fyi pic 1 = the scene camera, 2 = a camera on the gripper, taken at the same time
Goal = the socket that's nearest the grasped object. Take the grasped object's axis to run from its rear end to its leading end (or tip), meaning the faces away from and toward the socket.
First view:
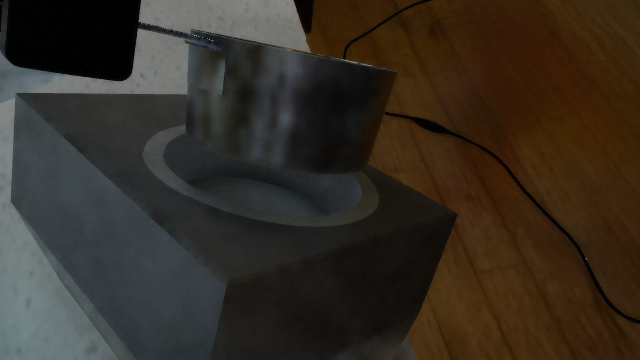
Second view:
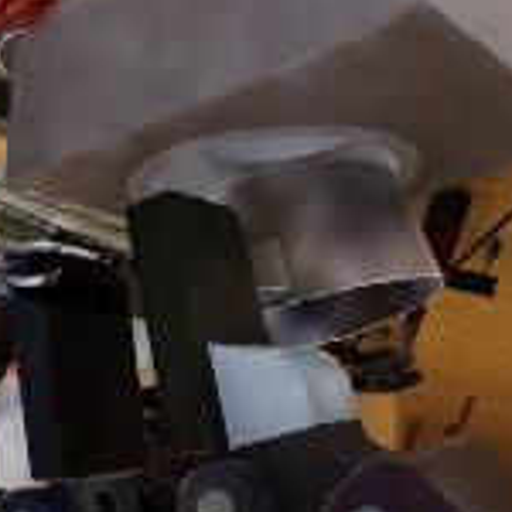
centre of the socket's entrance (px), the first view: (265, 167)
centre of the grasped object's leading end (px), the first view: (277, 149)
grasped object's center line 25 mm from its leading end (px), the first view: (294, 59)
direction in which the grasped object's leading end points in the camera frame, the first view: [-0.20, 0.95, 0.23]
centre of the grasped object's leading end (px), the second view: (286, 208)
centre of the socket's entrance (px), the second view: (273, 184)
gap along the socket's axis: 5.0 mm
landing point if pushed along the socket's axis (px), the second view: (284, 187)
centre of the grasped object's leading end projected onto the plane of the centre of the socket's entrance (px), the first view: (273, 165)

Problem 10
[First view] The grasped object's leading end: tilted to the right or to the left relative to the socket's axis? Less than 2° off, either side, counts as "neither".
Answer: right

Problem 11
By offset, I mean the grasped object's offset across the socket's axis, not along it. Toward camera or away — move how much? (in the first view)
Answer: 2.8 mm toward the camera.

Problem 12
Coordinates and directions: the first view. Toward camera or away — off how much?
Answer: 2.8 mm away from the camera.

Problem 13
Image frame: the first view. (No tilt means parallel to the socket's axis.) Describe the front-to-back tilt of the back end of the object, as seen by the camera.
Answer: Leaning away from the camera

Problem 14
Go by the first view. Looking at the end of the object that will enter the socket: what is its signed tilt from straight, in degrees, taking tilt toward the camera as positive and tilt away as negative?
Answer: 8°
